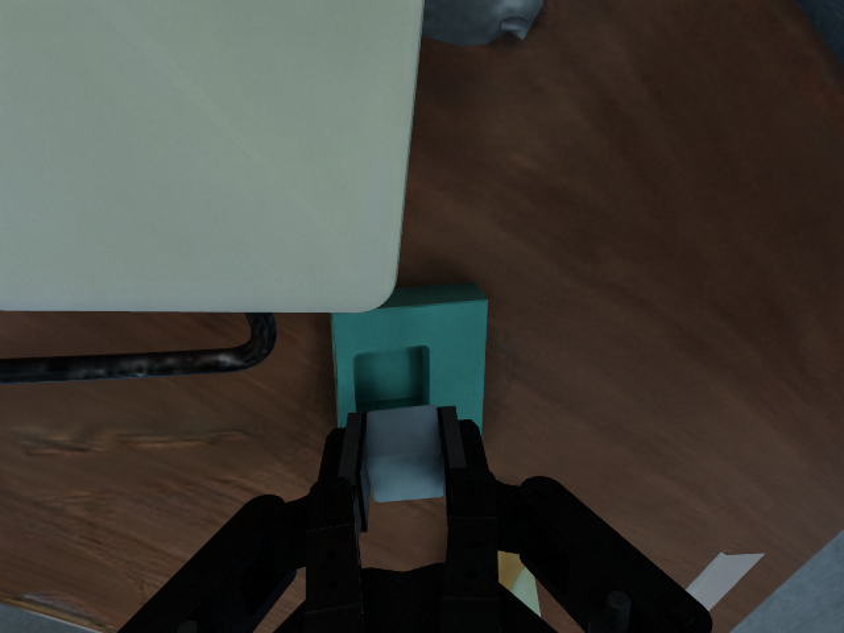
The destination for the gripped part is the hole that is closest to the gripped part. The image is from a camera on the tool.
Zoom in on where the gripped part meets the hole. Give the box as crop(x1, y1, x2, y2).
crop(290, 320, 510, 540)
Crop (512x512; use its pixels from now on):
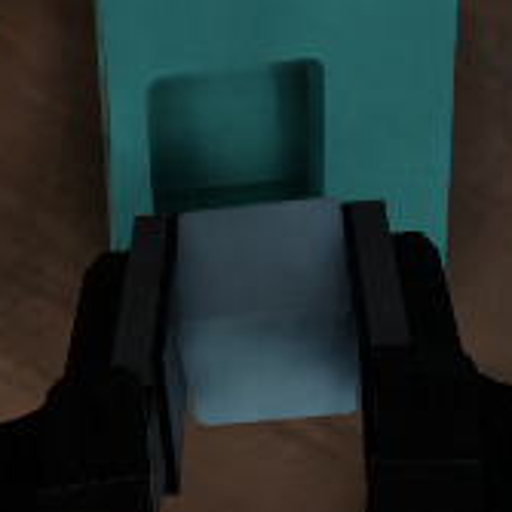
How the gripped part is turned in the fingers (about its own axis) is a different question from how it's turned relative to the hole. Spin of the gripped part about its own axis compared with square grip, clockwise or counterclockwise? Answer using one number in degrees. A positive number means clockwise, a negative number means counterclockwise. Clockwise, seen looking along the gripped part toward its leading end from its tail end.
-1.0
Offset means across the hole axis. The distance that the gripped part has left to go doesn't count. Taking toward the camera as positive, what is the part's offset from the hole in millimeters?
-2.7 mm
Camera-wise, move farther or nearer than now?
Nearer
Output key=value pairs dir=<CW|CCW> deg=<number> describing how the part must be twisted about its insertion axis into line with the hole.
dir=CW deg=5.4
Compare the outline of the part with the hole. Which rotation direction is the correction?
Clockwise
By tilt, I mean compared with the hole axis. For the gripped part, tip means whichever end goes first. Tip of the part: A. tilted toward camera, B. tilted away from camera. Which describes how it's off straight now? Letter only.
A
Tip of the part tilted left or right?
Right
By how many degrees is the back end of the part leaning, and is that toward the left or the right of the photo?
12.3°, toward the left.
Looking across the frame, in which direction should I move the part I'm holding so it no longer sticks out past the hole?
To the right.
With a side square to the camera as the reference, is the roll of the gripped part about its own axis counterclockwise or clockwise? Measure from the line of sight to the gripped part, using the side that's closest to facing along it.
counterclockwise
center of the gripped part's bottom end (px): [263, 254]
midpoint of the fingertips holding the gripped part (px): [265, 285]
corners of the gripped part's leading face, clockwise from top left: [172, 204], [340, 191], [348, 301], [192, 313]
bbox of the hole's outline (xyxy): [144, 57, 324, 236]
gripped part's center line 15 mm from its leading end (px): [265, 335]
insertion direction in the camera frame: [-0.21, -0.41, 0.89]
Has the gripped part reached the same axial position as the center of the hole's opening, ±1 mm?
no
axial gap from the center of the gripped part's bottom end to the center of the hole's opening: 26.9 mm
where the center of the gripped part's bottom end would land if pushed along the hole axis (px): [235, 163]
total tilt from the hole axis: 17.9°
